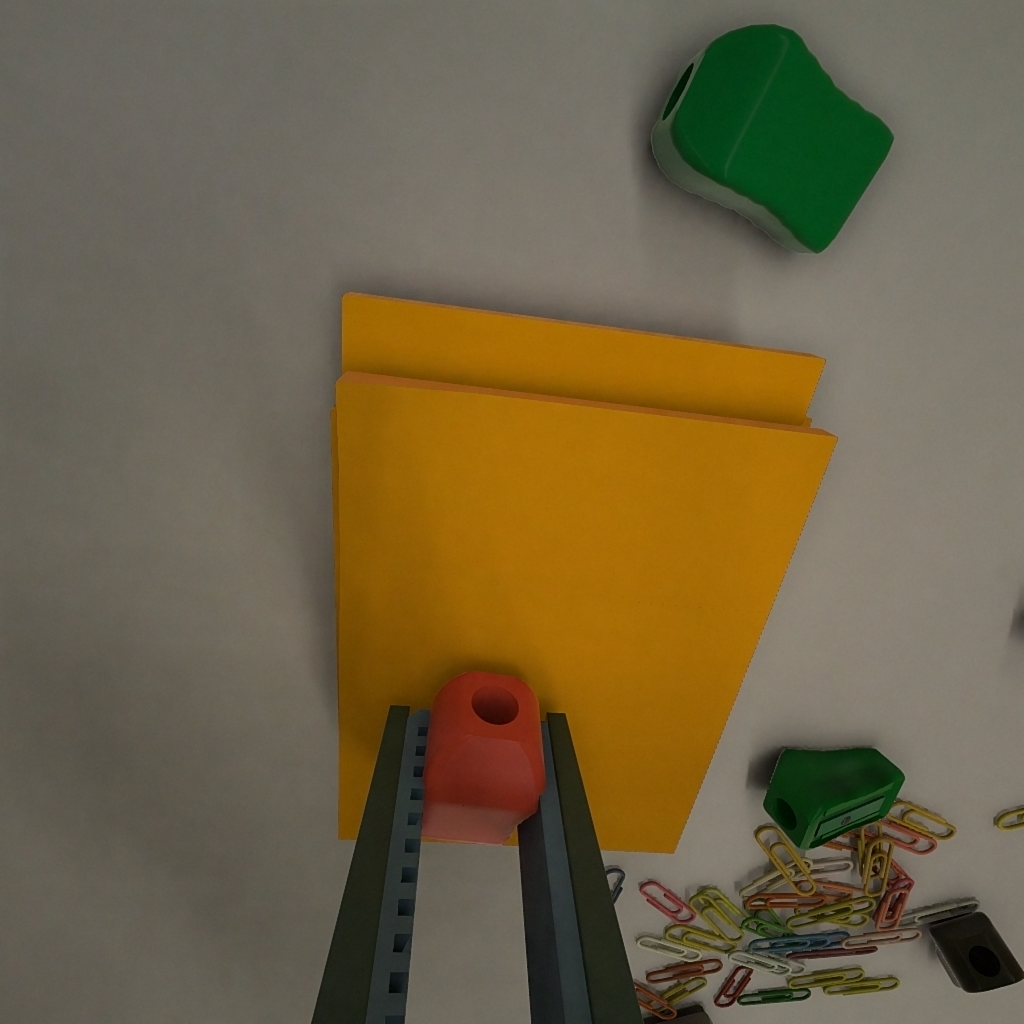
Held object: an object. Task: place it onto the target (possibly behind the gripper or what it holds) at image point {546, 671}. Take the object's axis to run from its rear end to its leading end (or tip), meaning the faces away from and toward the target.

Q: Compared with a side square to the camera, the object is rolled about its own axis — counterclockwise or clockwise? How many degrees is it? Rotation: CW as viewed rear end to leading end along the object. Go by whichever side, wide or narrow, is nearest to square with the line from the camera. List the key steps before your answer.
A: Across its leading end, its midline runs from (424, 731) to (524, 744)
Square to the camera, that would run from (423, 737) to (526, 738)
So it's rolled about 10° clockwise
=> 10° clockwise

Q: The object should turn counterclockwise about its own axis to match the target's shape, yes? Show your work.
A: Across its leading end, its midline runs from (424, 731) to (524, 744)
Matched to the target, that would run from (424, 734) to (525, 741)
So it's rolled about 6° clockwise
=> yes

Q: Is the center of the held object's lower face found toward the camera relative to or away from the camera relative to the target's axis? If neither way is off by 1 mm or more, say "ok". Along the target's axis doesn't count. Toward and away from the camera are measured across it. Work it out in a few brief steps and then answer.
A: Leading end at (475, 738), target at (546, 671)
Gap along the axis ≈ 3.6 mm
Pushed straight on, it lands at (475, 723)
Its miss has a component of 48.0 px away from the camera
Scale that way ≈ 3.97 px/mm
Offset = 48.0 / 3.97 = 12.1 mm
=> away

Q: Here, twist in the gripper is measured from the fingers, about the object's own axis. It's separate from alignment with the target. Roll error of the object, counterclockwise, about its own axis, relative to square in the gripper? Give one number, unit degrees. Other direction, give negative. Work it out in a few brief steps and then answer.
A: Across its leading end, its midline runs from (424, 731) to (524, 744)
Square in the fingers, that would run from (424, 735) to (525, 741)
So it's rolled about 6° clockwise
=> -6

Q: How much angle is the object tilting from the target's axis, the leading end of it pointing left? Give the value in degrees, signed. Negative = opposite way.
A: -1

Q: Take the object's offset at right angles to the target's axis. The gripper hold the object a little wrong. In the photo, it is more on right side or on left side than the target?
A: Left side

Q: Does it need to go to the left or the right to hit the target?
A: right

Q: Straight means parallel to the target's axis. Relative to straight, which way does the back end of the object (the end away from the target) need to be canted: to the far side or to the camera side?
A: Camera side

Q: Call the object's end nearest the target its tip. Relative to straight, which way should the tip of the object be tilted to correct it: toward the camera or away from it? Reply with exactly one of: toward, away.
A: away

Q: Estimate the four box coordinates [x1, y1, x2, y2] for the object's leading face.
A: [414, 670, 538, 798]

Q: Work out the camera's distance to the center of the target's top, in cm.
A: 11.0 cm

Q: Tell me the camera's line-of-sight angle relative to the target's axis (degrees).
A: 42

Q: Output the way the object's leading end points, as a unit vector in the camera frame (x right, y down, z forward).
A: [-0.03, -0.50, 0.86]

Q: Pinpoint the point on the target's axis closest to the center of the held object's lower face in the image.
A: (548, 685)
